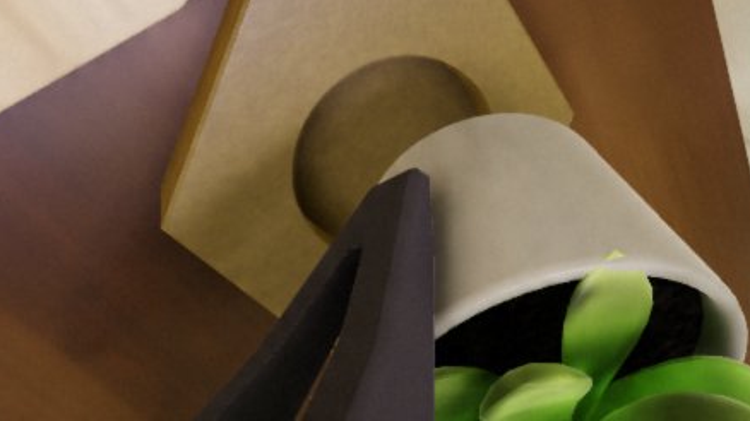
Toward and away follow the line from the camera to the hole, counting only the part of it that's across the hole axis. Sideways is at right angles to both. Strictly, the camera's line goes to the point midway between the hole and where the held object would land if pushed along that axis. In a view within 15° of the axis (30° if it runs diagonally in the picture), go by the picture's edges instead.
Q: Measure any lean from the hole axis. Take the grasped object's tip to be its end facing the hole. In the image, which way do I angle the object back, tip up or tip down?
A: Tip down
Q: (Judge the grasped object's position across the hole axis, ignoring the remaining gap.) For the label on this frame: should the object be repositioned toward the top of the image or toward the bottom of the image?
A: Bottom
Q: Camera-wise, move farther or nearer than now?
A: Nearer
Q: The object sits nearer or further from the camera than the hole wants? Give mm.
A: Further, 2.3 mm.
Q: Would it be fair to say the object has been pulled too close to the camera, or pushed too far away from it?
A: pushed
